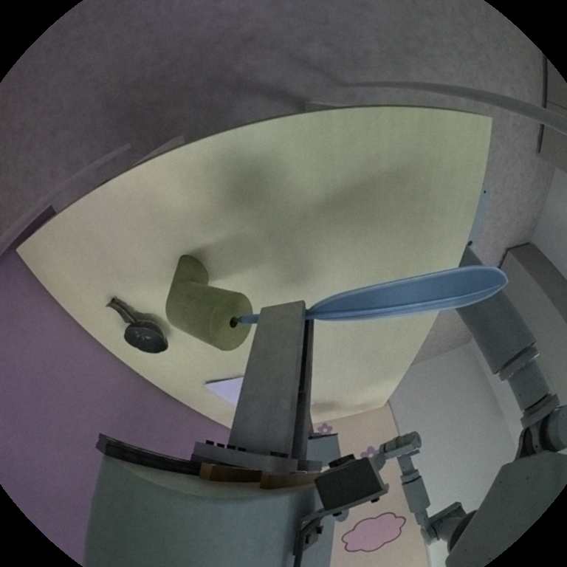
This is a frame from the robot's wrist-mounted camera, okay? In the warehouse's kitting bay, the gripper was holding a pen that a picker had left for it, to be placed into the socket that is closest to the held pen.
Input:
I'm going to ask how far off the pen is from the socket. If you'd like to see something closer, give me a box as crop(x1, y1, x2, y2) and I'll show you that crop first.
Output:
crop(170, 270, 270, 370)
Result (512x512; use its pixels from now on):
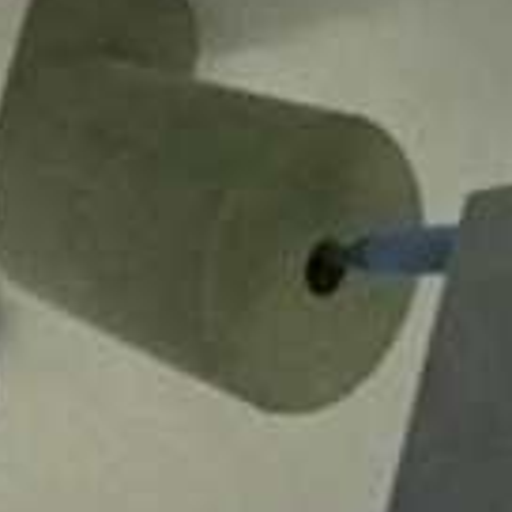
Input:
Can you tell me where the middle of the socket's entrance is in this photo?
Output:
[326, 268]
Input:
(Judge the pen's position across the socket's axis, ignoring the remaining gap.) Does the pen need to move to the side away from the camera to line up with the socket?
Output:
Yes
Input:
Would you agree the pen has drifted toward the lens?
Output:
Yes
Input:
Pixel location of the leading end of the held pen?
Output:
[326, 258]
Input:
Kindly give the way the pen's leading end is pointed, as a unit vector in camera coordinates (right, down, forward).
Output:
[-0.88, 0.15, 0.45]
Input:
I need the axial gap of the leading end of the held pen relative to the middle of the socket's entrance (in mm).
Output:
1
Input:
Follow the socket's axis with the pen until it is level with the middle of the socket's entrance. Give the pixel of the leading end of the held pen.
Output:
[320, 255]
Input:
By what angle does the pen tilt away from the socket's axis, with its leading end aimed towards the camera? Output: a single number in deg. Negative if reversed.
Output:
0
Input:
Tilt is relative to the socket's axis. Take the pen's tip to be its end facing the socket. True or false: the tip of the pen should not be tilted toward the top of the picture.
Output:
False
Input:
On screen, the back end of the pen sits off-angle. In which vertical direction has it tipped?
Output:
Up
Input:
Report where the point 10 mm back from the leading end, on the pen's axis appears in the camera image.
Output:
[381, 253]
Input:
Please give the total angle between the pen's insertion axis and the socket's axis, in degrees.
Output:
17
